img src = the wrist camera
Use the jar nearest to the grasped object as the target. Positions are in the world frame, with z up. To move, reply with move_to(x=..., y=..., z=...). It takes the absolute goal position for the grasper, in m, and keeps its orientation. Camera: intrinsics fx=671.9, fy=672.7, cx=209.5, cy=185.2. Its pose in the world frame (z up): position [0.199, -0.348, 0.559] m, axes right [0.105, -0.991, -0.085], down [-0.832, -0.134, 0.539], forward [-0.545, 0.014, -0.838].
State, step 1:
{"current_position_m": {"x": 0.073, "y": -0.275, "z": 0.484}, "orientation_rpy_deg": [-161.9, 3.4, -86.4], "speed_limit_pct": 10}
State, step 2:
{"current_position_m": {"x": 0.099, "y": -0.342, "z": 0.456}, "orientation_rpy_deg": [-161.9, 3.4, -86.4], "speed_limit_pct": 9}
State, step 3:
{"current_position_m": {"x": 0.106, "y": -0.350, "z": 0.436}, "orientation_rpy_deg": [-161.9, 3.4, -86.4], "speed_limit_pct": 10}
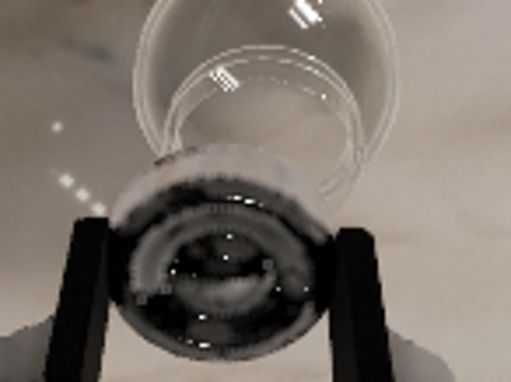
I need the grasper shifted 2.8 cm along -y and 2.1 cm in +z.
move_to(x=0.106, y=-0.378, z=0.457)
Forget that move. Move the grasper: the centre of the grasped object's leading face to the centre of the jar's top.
move_to(x=0.122, y=-0.357, z=0.425)
